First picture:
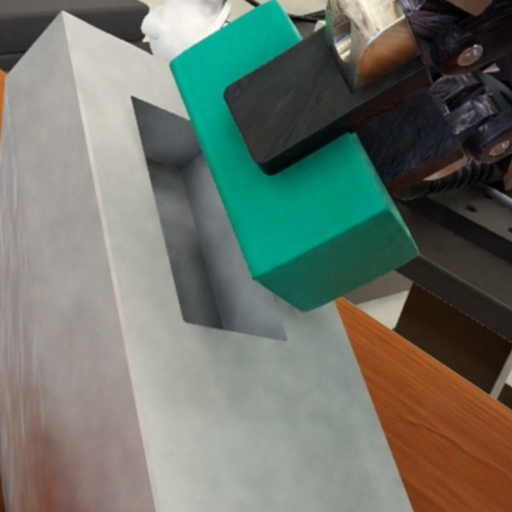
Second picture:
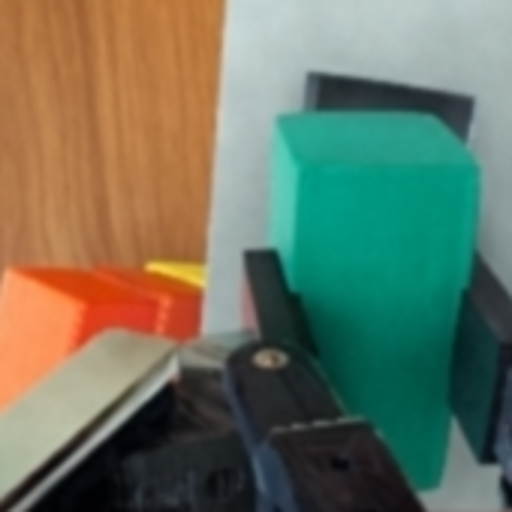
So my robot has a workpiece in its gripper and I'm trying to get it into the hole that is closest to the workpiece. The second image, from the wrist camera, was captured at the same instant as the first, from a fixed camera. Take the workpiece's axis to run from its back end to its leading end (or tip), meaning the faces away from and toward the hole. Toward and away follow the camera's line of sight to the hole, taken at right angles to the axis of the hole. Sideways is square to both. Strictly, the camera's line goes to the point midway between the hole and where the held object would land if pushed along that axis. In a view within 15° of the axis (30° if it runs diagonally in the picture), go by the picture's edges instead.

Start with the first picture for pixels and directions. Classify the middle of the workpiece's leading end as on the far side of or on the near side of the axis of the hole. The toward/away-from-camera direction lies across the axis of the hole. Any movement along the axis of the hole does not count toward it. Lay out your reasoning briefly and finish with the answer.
The first picture: leading end at (233, 184), hole at (205, 212)
The second picture: leading end at (344, 269), hole at (368, 239)
Let g be the gap along the axis, d the offset away from the first picture's camera, and s the offset downward in the first picture
s ≈ -0.9 mm
In the first picture it looks 8.9 mm out along the axis: 0.85 g + 0.52 d = 8.9
In the second picture it looks 6.5 mm out along the axis: 0.42 g - 0.68 d + 0.61 s = 6.5
Solving: g = 12.2 mm, d = -2.8 mm
=> near side
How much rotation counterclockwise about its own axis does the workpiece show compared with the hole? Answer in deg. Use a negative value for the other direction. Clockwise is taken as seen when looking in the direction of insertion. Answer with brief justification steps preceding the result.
Across its leading end, its midline runs from (194, 88) to (280, 299)
Matched to the hole, that would run from (198, 93) to (276, 296)
So it's rolled about 4° counterclockwise
=> 4
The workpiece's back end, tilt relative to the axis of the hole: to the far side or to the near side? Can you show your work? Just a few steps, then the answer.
If it were straight, the workpiece would be seen about 61° from end-on
It's seen about 78° from end-on
Its back end leans 78 - 61 = 17° to the far side, so its leading end points to the near side
=> far side
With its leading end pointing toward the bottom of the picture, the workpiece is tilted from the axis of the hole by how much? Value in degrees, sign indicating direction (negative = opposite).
-9
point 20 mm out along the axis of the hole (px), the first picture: (264, 164)
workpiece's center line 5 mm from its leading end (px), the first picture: (252, 173)
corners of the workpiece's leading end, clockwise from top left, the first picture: (165, 58), (219, 115), (304, 316), (252, 280)
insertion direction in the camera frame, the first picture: [-0.68, 0.57, 0.47]
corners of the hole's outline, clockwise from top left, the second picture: (304, 69), (478, 96), (422, 391), (271, 361)
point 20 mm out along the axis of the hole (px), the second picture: (353, 285)
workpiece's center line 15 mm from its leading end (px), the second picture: (359, 305)
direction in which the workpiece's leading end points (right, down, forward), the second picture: [-0.01, -0.37, 0.93]
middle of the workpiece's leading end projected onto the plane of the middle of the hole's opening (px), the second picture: (353, 242)
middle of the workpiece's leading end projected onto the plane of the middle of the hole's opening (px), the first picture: (197, 214)
